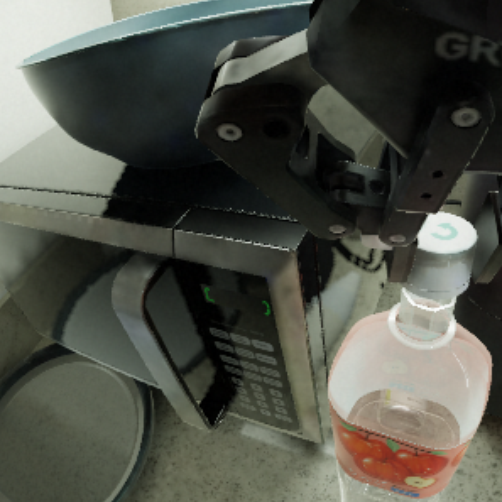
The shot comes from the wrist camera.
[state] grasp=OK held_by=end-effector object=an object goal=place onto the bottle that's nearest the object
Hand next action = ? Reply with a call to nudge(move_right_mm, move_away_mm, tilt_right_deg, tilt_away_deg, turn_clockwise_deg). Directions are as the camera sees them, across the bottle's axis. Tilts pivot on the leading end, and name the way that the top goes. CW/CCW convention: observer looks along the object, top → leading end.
nudge(0.1, 0.3, 1, -1, 0)

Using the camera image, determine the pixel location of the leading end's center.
[433, 275]

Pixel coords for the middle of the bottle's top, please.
[430, 290]

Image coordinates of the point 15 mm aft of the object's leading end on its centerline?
[437, 246]

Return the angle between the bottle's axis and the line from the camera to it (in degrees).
47

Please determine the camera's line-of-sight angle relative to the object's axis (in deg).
50

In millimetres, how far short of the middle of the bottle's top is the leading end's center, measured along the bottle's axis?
9.2 mm
